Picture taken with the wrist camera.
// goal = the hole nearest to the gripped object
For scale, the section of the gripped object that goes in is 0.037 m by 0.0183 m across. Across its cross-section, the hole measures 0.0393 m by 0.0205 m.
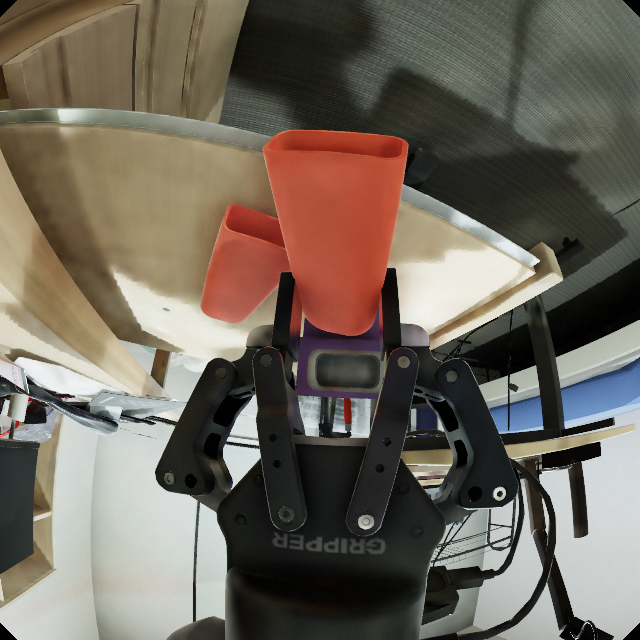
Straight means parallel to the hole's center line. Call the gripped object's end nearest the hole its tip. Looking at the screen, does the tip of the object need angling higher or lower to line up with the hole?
Higher
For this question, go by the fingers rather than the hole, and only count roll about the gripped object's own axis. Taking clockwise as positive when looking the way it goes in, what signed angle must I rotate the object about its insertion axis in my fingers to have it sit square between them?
-12°
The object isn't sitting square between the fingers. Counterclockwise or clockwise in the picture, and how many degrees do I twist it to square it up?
Counterclockwise, 12°
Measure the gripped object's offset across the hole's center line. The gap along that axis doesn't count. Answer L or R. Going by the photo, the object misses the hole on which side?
L
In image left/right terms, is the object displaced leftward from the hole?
Yes
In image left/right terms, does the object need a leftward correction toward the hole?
No
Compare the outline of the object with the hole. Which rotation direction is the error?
Clockwise
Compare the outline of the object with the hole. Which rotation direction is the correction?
Counterclockwise
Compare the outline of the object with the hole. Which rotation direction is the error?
Clockwise
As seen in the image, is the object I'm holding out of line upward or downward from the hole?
upward
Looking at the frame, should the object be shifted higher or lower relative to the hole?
Lower
